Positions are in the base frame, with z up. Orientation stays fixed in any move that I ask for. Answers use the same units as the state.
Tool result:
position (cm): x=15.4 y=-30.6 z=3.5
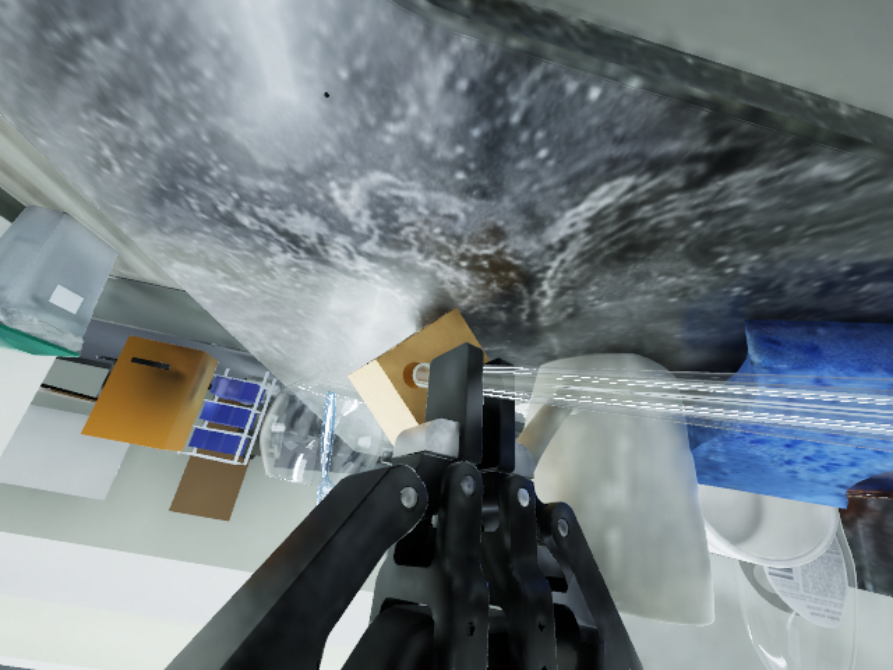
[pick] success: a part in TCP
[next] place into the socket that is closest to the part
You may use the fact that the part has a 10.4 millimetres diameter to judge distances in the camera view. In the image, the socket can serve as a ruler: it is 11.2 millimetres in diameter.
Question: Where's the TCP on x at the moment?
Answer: 15.4
